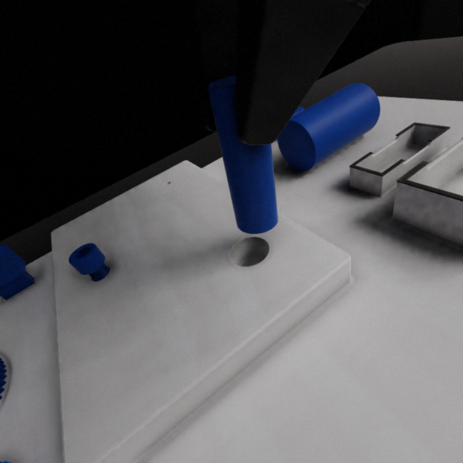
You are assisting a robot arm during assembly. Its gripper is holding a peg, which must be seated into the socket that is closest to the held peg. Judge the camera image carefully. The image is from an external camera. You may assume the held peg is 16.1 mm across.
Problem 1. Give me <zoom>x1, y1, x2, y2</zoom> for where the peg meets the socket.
<zoom>130, 70, 340, 280</zoom>
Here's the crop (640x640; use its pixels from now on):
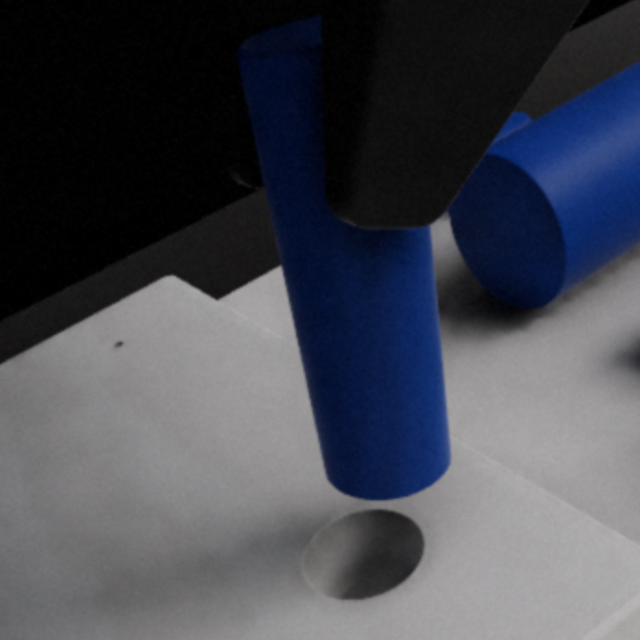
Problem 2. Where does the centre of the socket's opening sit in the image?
(361, 551)
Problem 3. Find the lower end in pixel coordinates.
(387, 463)
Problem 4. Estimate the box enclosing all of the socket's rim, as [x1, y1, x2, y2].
[302, 509, 422, 598]
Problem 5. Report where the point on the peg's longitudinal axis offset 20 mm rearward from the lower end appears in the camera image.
(366, 321)
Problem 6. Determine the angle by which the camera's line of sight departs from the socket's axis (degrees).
47
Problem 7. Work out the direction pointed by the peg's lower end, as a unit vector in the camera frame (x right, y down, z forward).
[0.18, 0.77, 0.61]
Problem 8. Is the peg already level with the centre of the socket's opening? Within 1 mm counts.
no
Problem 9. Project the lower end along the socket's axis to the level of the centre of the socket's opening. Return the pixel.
(407, 531)
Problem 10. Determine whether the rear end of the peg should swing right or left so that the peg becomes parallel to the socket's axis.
left
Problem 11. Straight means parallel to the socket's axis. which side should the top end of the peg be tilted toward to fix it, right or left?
left
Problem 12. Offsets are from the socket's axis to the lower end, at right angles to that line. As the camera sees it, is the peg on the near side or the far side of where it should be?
the far side
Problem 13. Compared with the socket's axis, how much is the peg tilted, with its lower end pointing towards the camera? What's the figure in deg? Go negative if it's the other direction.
1
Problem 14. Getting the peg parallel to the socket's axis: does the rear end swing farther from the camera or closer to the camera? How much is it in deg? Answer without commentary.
1° closer
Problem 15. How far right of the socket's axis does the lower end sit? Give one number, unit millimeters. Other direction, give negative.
6.7
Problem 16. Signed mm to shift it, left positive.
6.7 mm
